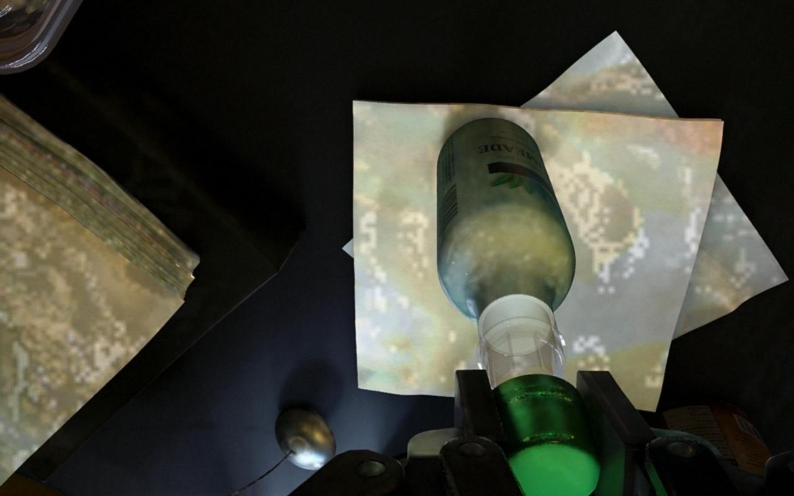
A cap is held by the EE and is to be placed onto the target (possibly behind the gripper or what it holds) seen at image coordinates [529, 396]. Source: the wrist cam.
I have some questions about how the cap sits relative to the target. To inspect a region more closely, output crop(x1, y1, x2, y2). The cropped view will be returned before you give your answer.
crop(350, 216, 630, 496)
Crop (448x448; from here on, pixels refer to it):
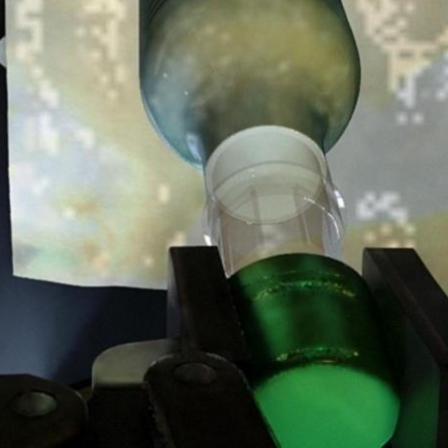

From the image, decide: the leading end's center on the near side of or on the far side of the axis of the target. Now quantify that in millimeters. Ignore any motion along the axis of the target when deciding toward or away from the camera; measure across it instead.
7.6 mm to the near side

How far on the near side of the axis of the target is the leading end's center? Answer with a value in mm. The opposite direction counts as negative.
7.6

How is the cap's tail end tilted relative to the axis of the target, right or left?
right

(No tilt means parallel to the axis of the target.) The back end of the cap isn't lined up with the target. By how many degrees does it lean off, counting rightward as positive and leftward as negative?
+3.3°

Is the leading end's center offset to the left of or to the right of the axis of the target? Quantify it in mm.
0.3 mm left

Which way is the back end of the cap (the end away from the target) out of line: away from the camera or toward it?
Away from the camera

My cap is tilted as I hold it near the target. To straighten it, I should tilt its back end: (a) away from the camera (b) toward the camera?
b
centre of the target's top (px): [286, 289]
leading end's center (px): [288, 313]
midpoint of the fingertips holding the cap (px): [287, 304]
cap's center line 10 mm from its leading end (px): [301, 365]
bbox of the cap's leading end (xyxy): [205, 251, 372, 370]
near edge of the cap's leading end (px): [278, 252]
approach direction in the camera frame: [0.05, -0.49, 0.87]
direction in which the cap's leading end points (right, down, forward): [-0.02, -0.54, 0.84]
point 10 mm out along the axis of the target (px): [294, 332]
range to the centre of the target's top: 18.7 cm

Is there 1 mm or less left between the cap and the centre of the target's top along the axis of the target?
no
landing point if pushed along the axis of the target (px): [278, 253]
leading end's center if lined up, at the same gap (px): [297, 350]
